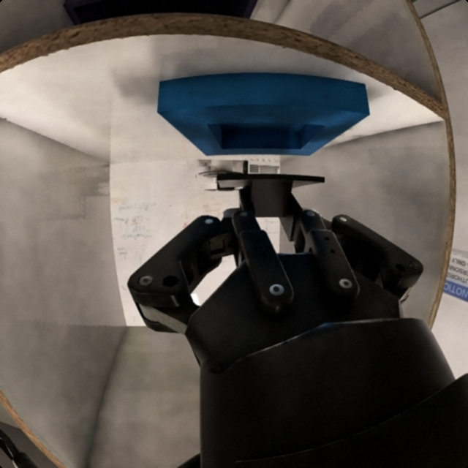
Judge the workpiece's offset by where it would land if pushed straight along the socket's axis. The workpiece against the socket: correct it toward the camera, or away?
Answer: toward the camera
